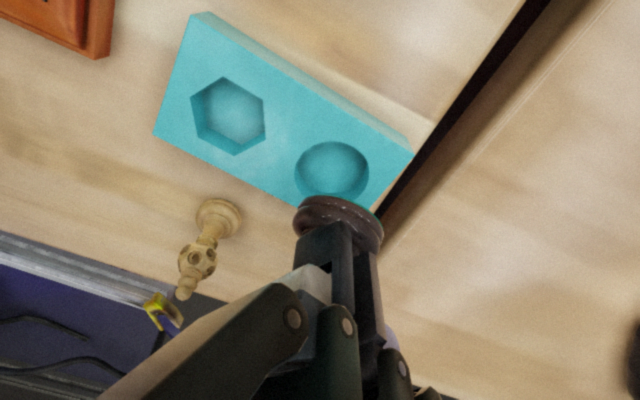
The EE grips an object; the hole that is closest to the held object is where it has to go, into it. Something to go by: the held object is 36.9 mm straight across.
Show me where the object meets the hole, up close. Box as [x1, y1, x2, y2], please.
[210, 100, 410, 300]
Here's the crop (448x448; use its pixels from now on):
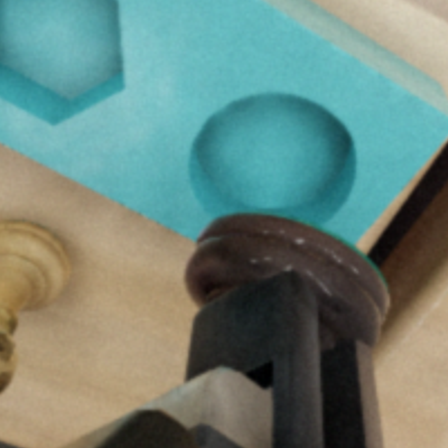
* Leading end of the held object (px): (294, 269)
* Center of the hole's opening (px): (272, 170)
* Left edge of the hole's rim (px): (187, 171)
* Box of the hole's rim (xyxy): [188, 92, 356, 239]
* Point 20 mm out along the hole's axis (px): (271, 216)
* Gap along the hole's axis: 42.7 mm
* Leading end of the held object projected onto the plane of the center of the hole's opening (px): (290, 158)

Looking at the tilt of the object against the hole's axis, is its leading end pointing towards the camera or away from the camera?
Towards

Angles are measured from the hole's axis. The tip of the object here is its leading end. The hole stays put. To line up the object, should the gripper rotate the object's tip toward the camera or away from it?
Rotate the tip 22.8° away from the camera.

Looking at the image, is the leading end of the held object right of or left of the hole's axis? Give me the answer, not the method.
Right

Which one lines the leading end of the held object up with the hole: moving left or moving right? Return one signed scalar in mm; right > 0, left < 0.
-4.3

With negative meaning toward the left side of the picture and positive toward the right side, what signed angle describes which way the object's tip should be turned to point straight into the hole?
-21.0°

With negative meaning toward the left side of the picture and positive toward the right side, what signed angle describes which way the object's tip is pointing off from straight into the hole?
+21.0°

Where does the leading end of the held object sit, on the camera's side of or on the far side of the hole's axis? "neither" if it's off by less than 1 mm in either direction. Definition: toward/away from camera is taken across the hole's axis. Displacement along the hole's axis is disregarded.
Camera's side
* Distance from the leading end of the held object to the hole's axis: 5.4 mm
